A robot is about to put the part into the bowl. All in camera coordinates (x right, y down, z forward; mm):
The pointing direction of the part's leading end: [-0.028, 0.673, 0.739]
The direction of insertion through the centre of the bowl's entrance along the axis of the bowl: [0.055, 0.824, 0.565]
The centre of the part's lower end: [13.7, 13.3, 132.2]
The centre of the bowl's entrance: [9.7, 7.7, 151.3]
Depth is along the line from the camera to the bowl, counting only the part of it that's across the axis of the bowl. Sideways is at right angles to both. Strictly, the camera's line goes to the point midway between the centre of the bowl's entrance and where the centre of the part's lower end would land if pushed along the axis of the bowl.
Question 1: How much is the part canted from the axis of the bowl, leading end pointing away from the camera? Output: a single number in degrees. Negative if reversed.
13.0
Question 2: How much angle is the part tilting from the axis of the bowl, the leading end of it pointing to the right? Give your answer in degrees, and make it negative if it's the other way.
-5.5
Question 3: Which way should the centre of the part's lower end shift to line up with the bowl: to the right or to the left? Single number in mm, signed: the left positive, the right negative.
5.5
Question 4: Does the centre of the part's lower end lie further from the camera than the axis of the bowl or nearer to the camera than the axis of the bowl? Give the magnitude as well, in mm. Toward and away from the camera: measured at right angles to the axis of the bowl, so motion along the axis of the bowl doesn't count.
Nearer, 18.7 mm
